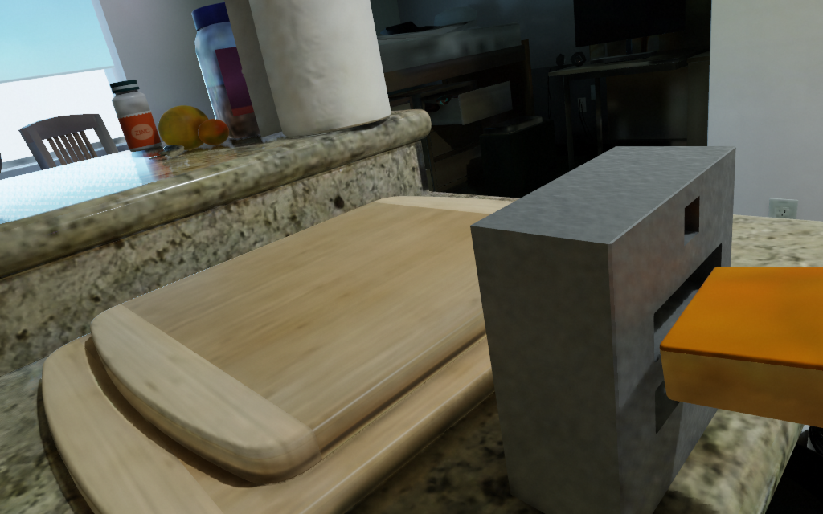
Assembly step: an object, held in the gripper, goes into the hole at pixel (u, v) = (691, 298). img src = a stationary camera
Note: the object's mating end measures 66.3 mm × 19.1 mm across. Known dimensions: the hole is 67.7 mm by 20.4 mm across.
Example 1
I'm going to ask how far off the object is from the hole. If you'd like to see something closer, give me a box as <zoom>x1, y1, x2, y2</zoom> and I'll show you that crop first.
<zoom>453, 80, 823, 450</zoom>
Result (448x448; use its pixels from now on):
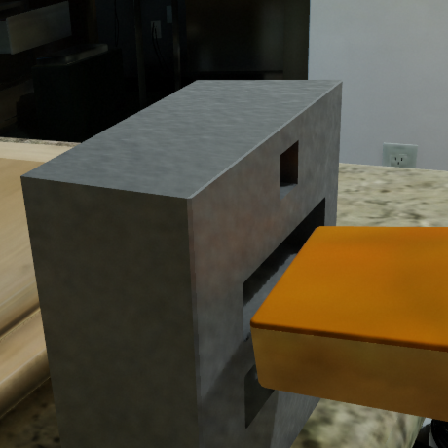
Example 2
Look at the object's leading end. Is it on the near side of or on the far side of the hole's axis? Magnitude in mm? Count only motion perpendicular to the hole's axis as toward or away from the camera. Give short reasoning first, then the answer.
Leading end at (288, 297), hole at (288, 264)
Gap along the axis ≈ 8.5 mm
Pushed straight in, it lands at (258, 290)
Its miss has a component of 24.0 px to the near side
Scale that way ≈ 1.12 px/mm
Offset = 24.0 / 1.12 = 21.4 mm
=> Near side, 21.4 mm
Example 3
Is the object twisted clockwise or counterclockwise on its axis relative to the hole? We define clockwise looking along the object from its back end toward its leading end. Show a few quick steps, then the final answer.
Across its leading end, its midline runs from (284, 267) to (292, 327)
Matched to the hole, that would run from (284, 267) to (292, 326)
So it's rolled about 2° clockwise
=> Clockwise
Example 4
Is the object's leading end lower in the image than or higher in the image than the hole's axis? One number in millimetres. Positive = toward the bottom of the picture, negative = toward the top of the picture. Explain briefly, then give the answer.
Leading end at (288, 297), hole at (288, 264)
Gap along the axis ≈ 8.5 mm
Pushed straight in, it lands at (258, 290)
Its miss has a component of 31.9 px toward the bottom of the picture
Scale that way ≈ 3.26 px/mm
Offset = 31.9 / 3.26 = 9.8 mm
=> 9.8
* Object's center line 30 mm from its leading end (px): (417, 308)
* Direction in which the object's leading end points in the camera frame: [-0.71, 0.00, 0.70]
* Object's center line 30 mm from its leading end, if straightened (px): (415, 325)
